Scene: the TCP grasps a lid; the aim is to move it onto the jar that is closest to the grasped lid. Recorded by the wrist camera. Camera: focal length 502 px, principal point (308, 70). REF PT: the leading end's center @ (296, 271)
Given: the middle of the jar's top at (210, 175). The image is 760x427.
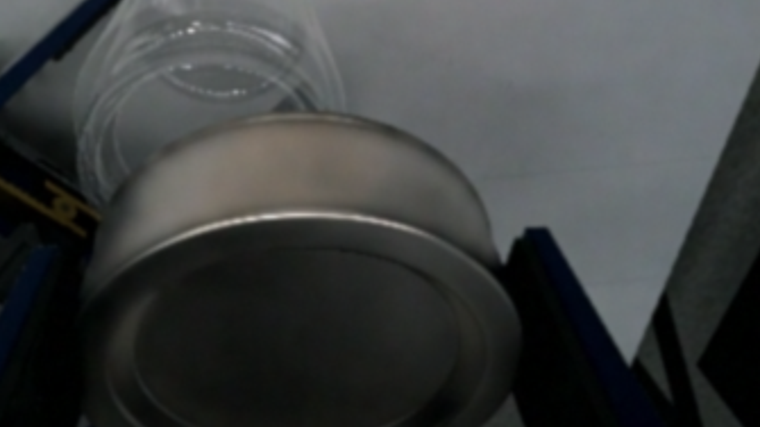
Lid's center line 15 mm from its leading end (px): (298, 347)
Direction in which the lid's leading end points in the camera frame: [-0.04, -0.48, 0.88]
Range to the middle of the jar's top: 12.5 cm
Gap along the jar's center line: 31 mm
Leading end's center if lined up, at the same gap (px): (200, 280)
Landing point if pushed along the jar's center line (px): (284, 170)
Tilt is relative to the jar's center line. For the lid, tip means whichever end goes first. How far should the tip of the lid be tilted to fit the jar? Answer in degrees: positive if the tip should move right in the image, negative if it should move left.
-4.2°
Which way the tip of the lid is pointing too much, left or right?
It points too much to the right.
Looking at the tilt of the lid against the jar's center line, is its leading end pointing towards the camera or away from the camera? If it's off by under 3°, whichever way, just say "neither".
neither
